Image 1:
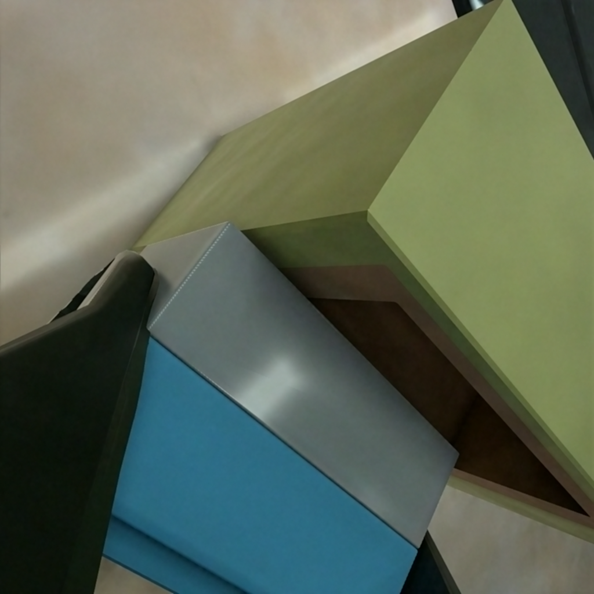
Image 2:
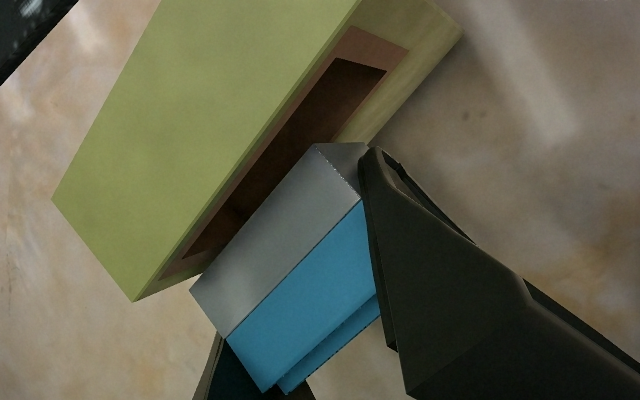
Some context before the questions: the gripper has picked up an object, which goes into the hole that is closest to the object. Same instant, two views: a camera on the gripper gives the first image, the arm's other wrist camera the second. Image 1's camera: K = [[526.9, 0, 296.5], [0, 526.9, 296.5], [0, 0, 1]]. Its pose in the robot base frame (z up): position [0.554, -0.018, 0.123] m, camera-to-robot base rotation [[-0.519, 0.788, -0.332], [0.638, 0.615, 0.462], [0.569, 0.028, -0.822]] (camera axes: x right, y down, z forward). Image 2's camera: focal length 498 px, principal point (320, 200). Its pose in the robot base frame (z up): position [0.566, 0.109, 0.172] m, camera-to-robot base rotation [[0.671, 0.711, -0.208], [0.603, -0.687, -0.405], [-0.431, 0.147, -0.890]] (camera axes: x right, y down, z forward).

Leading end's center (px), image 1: (305, 350)
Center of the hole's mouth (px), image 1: (427, 407)
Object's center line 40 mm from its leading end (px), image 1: (180, 555)
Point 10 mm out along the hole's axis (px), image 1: (403, 455)
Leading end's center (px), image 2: (275, 215)
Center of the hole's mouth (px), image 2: (285, 164)
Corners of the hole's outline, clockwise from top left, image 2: (335, 57), (387, 71), (253, 232), (180, 259)
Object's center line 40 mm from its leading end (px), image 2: (359, 319)
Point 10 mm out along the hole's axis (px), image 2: (310, 190)
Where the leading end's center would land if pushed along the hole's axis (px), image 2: (269, 208)
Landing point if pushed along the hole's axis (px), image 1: (314, 336)

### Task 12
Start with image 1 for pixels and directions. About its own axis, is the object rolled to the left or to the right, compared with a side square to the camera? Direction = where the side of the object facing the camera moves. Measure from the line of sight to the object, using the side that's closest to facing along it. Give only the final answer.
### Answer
Right

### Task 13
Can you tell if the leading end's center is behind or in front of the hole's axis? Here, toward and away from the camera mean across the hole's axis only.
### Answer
In front

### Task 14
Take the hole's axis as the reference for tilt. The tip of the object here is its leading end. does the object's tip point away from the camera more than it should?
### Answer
yes

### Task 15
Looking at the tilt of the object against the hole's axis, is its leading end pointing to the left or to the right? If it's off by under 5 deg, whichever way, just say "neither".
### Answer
neither

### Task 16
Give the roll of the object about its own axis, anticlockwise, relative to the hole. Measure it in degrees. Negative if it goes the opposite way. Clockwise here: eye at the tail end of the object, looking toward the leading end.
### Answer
0.8

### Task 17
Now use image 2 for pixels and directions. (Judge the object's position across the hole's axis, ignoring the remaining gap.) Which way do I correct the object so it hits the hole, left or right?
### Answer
right

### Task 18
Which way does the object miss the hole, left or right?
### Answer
left
